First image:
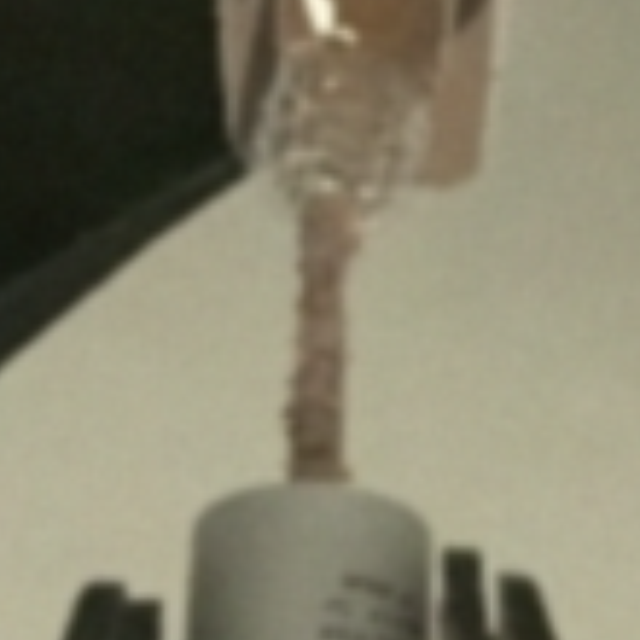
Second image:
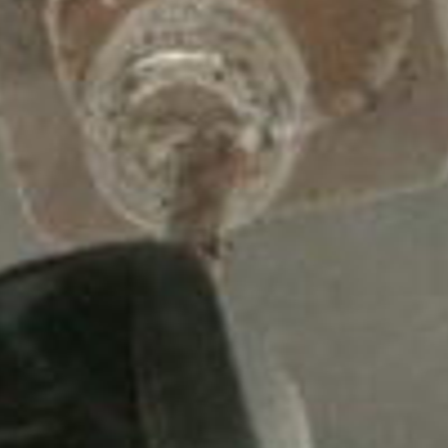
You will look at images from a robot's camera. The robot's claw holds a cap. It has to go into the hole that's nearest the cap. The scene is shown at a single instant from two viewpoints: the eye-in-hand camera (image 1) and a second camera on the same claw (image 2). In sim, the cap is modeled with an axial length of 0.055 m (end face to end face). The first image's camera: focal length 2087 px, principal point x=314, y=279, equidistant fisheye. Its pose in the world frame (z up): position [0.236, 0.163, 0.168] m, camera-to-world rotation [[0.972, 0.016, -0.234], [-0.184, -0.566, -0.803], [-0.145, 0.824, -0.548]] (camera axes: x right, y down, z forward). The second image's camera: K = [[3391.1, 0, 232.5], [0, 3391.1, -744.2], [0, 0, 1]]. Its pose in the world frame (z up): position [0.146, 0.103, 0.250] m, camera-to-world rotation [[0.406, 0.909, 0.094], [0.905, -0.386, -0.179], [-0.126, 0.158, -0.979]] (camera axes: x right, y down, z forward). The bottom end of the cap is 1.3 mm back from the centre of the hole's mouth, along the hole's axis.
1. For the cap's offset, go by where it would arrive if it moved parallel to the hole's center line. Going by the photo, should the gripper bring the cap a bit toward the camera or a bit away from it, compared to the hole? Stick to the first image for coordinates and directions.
A bit away from the camera, 2 mm.
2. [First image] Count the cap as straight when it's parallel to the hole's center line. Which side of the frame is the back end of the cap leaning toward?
Right
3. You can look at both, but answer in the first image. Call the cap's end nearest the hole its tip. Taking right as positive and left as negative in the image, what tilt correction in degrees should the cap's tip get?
6°
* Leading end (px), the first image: x=329, y=197
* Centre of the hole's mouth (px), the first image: x=329, y=198
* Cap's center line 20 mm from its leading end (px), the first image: x=317, y=461
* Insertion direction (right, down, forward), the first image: [0.14, -0.82, 0.55]
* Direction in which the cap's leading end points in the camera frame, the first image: [0.04, -0.84, 0.55]
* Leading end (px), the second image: x=218, y=150
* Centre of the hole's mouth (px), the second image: x=185, y=143
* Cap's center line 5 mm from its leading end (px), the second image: x=207, y=201
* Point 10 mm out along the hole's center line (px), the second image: x=156, y=227
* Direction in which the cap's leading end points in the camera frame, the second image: [0.11, -0.26, 0.96]
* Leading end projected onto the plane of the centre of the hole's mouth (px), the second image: x=221, y=139
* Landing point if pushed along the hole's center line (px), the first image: x=332, y=182
